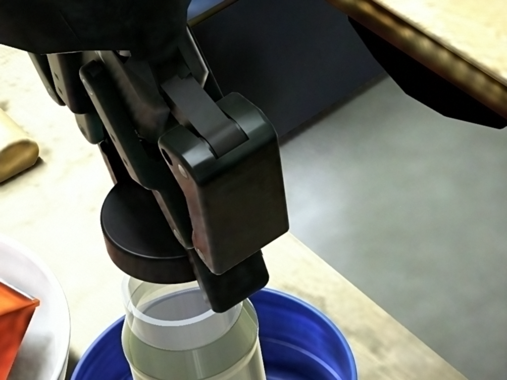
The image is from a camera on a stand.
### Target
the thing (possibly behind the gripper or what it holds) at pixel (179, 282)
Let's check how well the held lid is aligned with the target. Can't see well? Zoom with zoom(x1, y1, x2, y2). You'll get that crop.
zoom(30, 130, 280, 380)
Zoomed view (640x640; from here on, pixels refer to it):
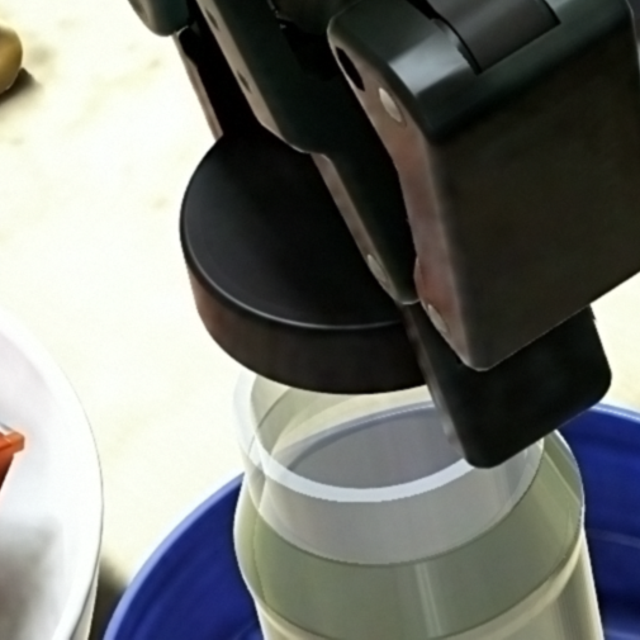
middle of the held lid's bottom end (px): (383, 257)
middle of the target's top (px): (381, 390)
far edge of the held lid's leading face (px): (355, 133)
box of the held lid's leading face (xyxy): [193, 127, 574, 395]
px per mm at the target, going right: 7.5
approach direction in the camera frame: [0.12, 0.72, 0.68]
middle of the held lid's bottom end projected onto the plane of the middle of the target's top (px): (411, 389)
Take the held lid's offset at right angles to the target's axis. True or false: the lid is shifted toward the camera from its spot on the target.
True
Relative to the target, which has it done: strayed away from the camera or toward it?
toward
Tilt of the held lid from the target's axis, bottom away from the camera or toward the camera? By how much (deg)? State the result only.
toward, 1 degree
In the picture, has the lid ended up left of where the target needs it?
No
